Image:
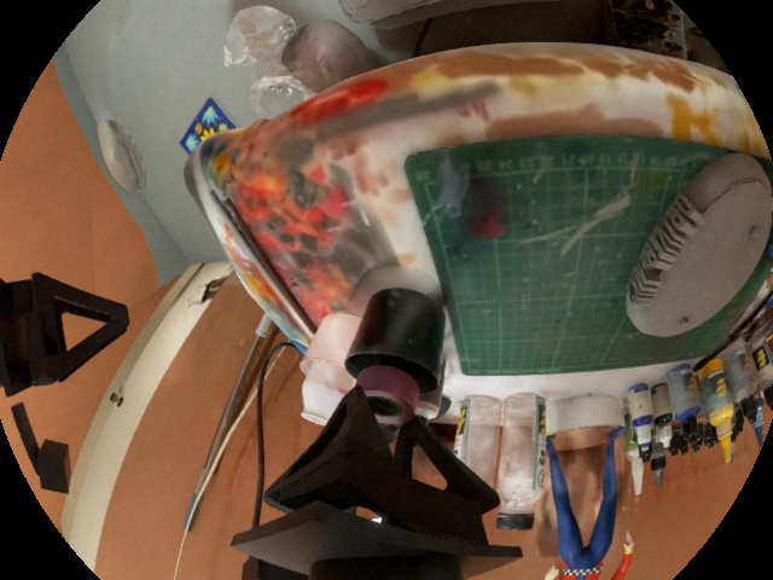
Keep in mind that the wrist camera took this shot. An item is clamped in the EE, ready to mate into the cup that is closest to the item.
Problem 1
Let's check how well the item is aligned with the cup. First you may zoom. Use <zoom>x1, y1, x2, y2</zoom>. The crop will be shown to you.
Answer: <zoom>290, 260, 470, 440</zoom>
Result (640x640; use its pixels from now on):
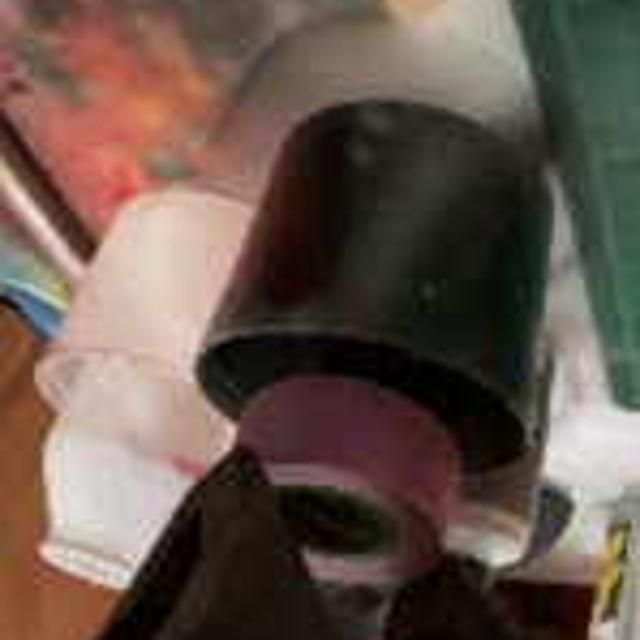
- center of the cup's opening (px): (358, 416)
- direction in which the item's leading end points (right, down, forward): [0.23, -0.58, 0.78]
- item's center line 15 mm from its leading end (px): (331, 513)

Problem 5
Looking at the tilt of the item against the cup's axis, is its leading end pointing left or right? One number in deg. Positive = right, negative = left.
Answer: +1
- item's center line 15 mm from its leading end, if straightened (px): (331, 520)
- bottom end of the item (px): (351, 446)

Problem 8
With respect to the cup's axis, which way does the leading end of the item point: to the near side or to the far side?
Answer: far side

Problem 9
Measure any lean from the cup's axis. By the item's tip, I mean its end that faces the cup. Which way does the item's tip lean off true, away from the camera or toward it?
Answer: Away
